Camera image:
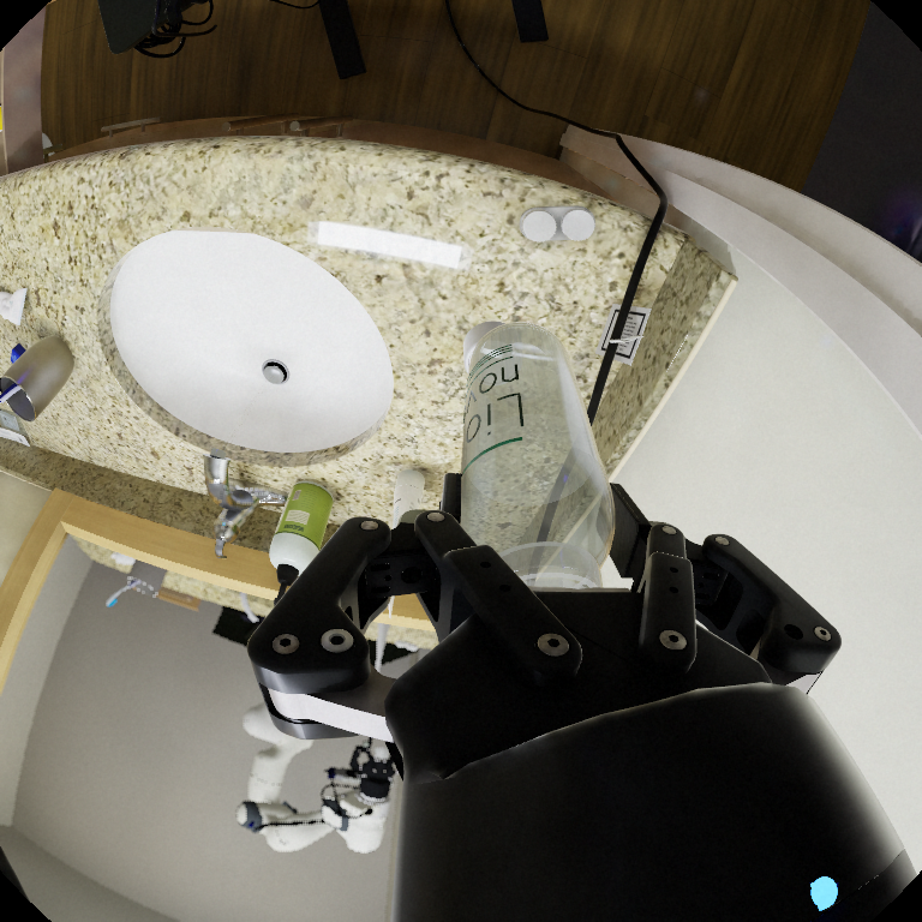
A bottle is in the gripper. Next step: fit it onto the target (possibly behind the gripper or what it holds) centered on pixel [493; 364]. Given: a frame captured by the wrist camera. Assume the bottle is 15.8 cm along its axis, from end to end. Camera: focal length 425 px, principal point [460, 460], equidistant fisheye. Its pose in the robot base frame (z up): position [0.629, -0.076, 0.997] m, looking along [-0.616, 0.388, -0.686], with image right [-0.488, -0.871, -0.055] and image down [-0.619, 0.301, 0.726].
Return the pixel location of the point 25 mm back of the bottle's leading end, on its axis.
[522, 389]
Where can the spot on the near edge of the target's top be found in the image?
[491, 339]
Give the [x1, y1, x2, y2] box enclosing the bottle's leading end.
[471, 320, 566, 402]
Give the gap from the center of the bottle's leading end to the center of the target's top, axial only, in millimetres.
6
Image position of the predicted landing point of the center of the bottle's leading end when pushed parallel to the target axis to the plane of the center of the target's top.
[518, 358]
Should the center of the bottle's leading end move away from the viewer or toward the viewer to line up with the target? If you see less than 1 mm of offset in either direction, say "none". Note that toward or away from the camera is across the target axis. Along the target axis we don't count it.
Away
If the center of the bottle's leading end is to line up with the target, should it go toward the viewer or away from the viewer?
Away
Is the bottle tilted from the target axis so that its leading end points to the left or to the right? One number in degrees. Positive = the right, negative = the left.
-1
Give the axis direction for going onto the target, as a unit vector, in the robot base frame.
[0.00, 0.00, -1.00]
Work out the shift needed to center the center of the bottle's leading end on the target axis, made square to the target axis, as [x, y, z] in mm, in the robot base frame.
[2.8, 15.0, 0.0]
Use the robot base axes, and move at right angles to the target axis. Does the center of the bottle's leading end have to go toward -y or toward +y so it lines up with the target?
+y
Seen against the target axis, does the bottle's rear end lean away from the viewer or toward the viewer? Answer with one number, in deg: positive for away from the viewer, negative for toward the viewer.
-2
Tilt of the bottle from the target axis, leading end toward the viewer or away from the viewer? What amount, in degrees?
2° away
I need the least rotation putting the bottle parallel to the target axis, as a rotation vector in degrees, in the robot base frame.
[-1, -1, 0]
